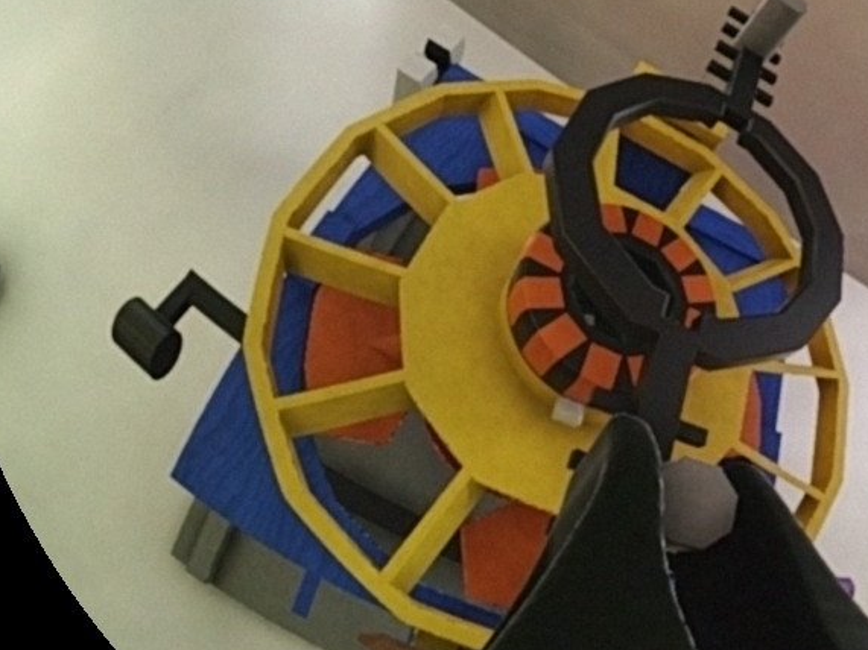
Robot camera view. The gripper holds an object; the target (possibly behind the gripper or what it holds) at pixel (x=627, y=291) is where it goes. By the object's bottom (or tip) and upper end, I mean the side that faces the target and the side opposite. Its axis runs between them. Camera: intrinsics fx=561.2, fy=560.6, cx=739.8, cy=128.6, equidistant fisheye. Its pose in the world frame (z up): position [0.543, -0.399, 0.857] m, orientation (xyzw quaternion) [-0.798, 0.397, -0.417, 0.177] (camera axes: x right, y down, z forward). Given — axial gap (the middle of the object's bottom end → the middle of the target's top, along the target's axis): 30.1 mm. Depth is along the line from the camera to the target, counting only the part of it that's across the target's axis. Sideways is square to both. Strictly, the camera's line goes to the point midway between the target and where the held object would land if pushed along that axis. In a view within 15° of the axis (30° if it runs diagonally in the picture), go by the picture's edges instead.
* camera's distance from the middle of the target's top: 16.6 cm
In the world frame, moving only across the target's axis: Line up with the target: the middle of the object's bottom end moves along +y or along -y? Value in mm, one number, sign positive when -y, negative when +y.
-2.2
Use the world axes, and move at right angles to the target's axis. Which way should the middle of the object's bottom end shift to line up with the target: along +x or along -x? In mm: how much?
14.2 mm -x
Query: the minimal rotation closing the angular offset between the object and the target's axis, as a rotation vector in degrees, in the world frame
[0, 0, 0]
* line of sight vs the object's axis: 44 deg
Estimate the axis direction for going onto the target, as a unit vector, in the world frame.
[0.00, 0.00, -1.00]
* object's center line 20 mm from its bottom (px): (740, 173)
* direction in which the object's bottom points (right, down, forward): [-0.53, 0.61, 0.59]
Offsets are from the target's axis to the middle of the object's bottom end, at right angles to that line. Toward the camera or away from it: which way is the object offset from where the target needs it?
Away
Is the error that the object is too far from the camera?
Yes
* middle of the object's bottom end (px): (701, 214)
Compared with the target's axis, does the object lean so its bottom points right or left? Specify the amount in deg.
0 deg
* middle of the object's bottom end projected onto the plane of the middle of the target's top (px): (654, 264)
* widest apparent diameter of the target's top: 210 px
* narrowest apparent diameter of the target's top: 172 px
